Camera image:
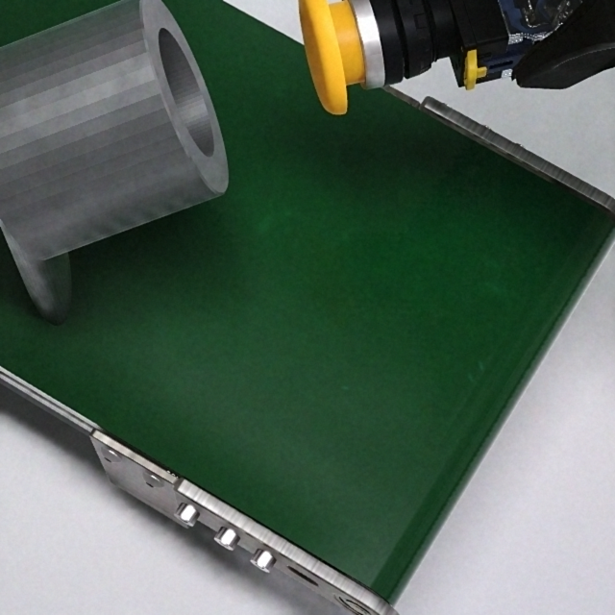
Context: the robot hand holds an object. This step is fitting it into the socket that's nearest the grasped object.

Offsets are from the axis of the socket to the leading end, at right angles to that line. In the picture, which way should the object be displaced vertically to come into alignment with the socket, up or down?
Up
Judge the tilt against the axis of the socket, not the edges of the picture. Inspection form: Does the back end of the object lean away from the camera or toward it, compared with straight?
The back end leans 14° away from the camera.
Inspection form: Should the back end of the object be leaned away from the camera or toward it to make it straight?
The back end should be leaned 14° toward the camera.
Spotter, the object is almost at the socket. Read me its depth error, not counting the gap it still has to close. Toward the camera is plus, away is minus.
+4 mm
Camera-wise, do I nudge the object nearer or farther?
farther
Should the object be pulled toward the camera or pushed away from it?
pushed
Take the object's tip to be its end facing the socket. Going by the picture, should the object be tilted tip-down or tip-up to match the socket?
tip-down
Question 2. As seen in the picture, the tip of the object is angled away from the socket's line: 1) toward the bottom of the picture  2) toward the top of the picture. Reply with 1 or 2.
2
